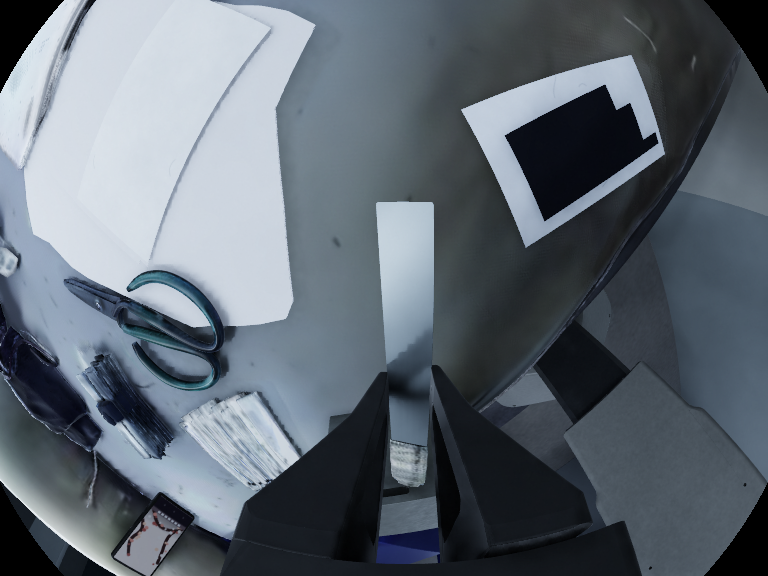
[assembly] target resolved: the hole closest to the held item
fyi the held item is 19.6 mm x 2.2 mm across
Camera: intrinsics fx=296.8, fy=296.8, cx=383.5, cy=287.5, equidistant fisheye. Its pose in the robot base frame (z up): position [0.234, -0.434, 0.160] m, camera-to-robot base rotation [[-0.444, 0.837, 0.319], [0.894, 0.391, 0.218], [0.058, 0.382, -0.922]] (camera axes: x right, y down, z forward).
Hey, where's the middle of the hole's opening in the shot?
(389, 492)

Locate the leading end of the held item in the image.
(408, 484)

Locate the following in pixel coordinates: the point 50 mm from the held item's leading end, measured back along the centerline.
(408, 434)

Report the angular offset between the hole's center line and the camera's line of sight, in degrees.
29°

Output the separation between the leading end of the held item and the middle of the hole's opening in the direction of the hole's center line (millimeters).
3.1 mm

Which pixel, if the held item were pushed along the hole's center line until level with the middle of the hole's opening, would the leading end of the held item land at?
(409, 487)

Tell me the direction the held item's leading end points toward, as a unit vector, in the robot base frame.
[0.87, 0.49, -0.02]

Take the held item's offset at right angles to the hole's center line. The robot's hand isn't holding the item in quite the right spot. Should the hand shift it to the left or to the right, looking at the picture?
It should shift it to the left.

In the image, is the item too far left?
No

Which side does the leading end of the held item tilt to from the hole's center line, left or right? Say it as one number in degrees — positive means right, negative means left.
-9

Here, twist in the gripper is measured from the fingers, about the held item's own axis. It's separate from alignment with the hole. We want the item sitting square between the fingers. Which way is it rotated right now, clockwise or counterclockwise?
Right now it's rotated clockwise, by 16°.

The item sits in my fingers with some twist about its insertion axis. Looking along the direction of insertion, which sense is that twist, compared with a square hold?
Clockwise

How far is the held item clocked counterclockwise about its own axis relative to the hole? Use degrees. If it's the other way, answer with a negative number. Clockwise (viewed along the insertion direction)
-22

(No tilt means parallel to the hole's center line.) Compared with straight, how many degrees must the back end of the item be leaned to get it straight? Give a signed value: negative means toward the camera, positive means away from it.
+3°

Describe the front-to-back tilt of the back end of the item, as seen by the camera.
Leaning toward the camera

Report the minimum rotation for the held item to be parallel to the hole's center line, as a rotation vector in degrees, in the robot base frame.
[1, -1, 9]

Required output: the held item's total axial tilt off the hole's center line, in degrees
9°
